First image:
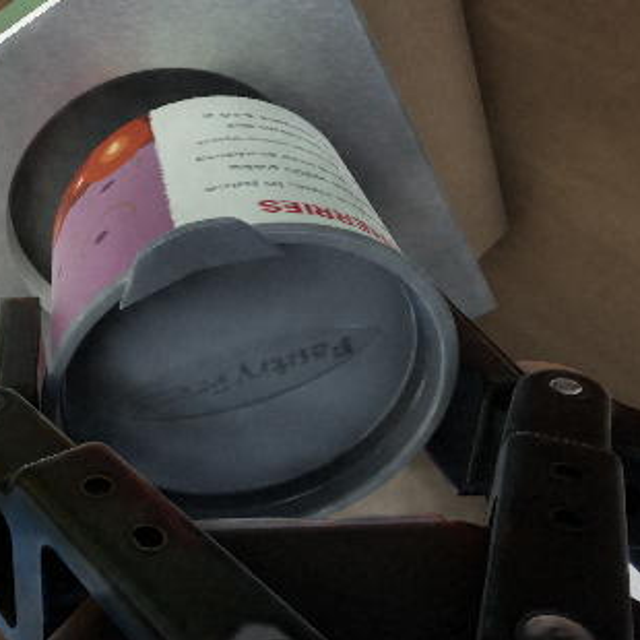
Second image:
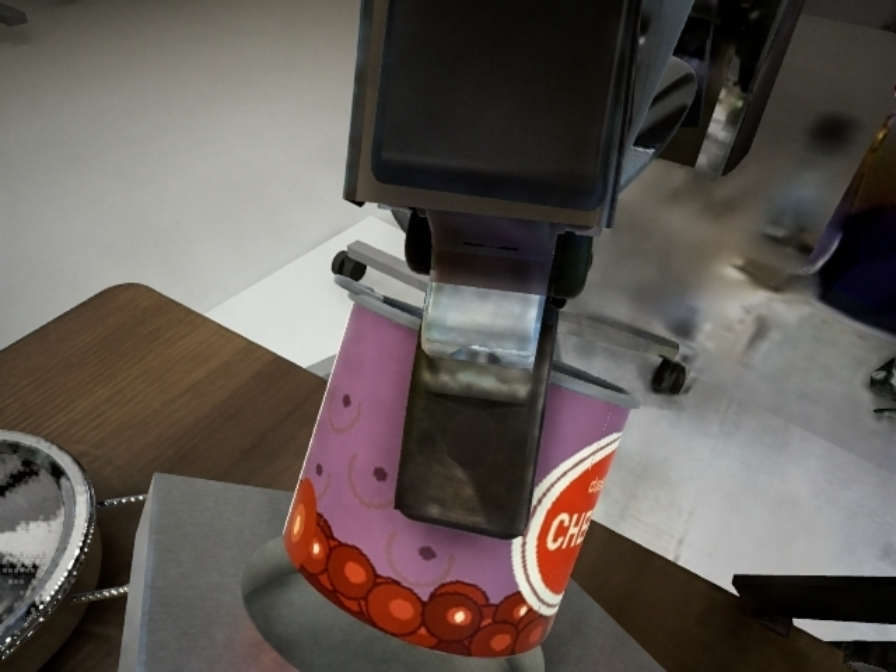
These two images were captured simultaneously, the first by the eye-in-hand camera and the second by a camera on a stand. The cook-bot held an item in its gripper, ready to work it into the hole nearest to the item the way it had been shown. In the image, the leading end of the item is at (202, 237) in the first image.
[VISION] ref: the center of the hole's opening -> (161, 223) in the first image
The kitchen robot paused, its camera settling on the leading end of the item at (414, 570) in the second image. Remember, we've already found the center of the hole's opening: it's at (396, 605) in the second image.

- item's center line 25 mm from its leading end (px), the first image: (222, 309)
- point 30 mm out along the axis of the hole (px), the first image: (176, 302)
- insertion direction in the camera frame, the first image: [-0.04, -0.61, 0.79]
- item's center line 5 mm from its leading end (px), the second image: (422, 549)
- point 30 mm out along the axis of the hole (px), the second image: (440, 473)
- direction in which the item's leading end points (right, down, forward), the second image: [-0.35, 0.93, 0.06]
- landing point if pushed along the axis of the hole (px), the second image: (407, 590)
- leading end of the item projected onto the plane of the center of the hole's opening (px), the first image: (199, 225)
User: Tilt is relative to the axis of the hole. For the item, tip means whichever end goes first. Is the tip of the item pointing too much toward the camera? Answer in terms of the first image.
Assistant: Yes
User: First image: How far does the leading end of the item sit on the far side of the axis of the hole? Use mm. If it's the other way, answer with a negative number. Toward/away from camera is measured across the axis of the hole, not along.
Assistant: 3
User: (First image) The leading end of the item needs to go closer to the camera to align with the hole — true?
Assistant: yes
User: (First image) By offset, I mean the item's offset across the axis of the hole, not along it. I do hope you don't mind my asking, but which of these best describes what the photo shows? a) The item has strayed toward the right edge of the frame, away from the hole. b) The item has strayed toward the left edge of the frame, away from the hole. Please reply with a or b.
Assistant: a
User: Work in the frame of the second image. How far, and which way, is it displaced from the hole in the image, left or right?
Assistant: 1 mm right
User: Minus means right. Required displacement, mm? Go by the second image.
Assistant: 1 mm
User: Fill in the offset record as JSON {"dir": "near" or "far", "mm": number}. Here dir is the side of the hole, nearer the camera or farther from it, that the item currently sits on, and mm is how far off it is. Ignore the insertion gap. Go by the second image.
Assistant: {"dir": "far", "mm": 8}
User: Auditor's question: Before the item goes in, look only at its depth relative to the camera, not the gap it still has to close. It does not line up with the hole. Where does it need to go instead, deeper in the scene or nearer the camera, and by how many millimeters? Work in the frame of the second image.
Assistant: Nearer the camera, 8 mm
